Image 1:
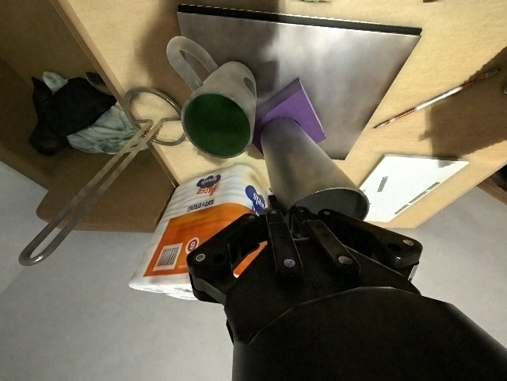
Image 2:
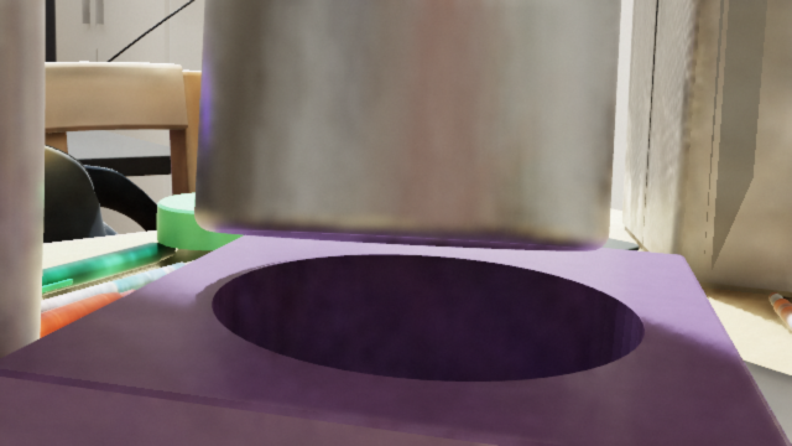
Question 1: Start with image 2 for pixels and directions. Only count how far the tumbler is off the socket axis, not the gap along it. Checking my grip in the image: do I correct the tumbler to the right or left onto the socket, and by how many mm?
Right, 5.3 mm
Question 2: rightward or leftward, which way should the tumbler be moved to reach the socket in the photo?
rightward
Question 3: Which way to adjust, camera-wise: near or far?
Near.
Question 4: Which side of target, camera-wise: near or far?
Far.
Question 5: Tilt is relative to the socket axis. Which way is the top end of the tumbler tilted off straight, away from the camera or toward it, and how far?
Away from the camera, 13 degrees
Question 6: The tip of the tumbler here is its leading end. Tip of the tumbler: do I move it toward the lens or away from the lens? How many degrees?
Away from the lens, 13°
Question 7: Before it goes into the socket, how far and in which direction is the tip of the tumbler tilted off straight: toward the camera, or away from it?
13° toward the camera
